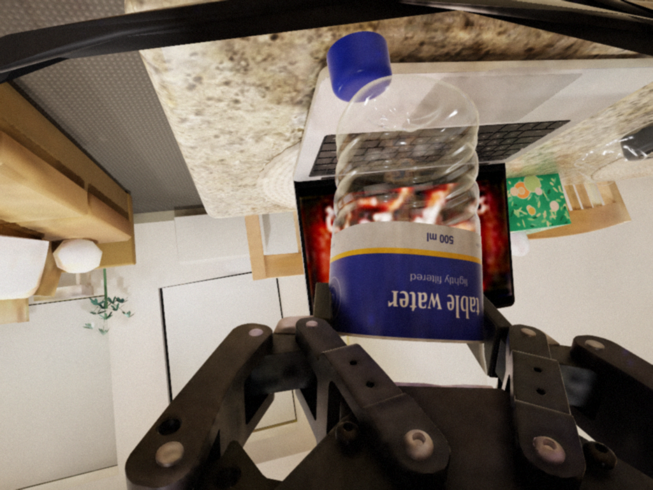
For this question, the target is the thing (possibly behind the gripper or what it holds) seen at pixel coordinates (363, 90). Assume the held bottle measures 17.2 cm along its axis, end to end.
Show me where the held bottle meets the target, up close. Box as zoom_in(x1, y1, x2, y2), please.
zoom_in(280, 10, 610, 340)
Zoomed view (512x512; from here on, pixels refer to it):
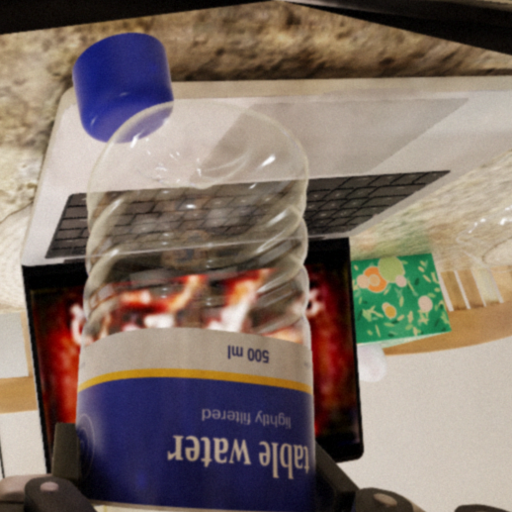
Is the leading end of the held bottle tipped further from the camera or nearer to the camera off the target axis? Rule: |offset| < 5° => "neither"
Further
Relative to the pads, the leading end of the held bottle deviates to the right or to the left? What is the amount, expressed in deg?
Right, 0.7°
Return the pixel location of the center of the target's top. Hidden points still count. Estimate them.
x=129, y=123
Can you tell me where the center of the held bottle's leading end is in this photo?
x=191, y=152
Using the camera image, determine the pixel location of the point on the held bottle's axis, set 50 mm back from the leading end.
x=188, y=304
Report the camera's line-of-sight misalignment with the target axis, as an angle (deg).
60.4°
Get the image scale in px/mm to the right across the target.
3.1
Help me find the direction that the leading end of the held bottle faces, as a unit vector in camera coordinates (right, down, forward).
[0.06, -0.98, 0.20]
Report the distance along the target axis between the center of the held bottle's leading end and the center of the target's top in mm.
14 mm
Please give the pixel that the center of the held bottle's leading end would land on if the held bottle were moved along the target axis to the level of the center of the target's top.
x=183, y=110
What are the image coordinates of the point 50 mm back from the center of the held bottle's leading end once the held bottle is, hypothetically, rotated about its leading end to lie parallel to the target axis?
x=220, y=306
